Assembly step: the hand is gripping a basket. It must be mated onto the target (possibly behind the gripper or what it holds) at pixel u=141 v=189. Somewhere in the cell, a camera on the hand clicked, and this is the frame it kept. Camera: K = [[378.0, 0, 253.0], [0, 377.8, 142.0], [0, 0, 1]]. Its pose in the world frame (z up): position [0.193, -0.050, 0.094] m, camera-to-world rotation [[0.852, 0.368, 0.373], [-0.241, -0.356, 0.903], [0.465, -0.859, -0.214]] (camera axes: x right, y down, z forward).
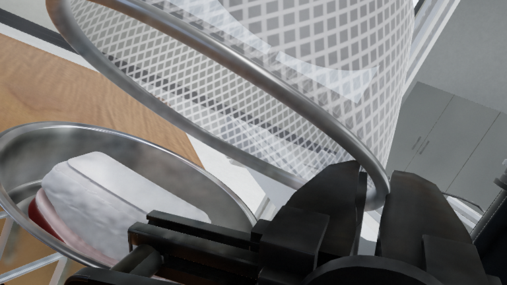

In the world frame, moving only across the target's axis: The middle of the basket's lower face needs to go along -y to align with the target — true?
No

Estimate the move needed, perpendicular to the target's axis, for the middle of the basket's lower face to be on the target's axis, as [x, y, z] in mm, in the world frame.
[-11.1, 7.2, 0.0]

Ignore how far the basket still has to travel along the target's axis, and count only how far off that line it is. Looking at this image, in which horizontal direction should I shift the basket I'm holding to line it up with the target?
To the left.

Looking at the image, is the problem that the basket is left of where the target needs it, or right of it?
It's right of it.

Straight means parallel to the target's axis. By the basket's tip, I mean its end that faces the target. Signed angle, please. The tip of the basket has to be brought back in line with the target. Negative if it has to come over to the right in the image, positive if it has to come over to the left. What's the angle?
-5°

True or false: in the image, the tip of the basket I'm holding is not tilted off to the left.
False

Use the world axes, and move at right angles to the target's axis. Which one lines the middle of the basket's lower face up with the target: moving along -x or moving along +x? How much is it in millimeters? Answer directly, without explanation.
-x, 11.1 mm

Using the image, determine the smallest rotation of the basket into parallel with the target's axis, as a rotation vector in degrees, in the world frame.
[21, -10, 0]

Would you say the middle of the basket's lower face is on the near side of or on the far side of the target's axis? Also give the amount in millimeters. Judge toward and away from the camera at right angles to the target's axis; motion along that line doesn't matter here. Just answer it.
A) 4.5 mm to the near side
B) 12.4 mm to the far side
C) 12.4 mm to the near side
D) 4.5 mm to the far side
A

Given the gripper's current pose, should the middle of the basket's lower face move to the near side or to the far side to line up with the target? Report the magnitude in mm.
Far side, 4.5 mm

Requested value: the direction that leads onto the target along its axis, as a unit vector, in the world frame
[0.00, 0.00, -1.00]

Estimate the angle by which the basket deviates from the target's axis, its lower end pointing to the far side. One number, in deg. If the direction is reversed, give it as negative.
-23

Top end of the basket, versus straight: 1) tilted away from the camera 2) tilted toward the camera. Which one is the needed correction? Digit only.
2
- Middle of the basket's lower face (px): [214, 127]
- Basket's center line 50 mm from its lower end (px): [289, 4]
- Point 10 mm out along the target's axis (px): [153, 165]
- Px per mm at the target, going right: 3.0
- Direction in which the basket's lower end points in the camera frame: [-0.49, 0.85, -0.20]
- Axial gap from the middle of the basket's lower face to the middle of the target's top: 32.1 mm
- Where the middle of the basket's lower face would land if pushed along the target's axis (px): [172, 210]
